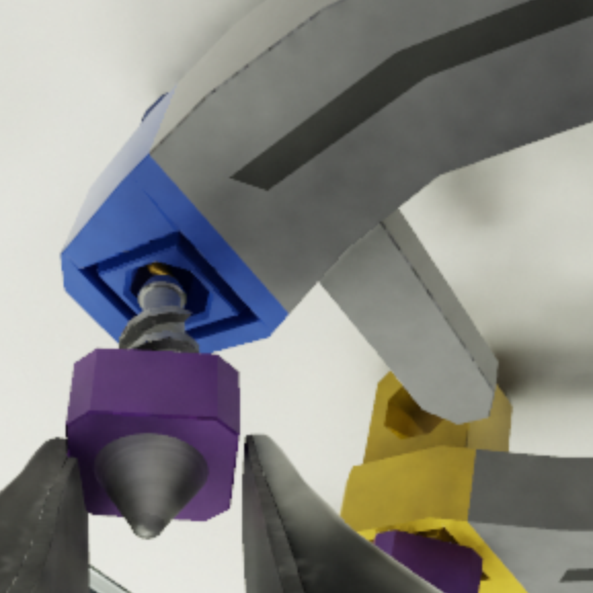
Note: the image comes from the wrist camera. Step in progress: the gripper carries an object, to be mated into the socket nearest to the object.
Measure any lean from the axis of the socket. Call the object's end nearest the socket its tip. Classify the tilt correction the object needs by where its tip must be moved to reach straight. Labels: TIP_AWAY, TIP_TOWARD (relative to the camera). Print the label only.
TIP_TOWARD
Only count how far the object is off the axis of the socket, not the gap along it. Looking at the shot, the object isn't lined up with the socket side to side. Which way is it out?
Left
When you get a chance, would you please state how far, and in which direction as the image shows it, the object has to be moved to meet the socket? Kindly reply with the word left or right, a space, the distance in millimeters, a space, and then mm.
right 1.1 mm
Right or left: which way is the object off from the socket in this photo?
It's off to the left.
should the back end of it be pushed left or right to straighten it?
left
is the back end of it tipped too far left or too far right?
right
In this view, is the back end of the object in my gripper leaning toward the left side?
No
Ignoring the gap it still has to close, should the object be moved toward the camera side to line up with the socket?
No
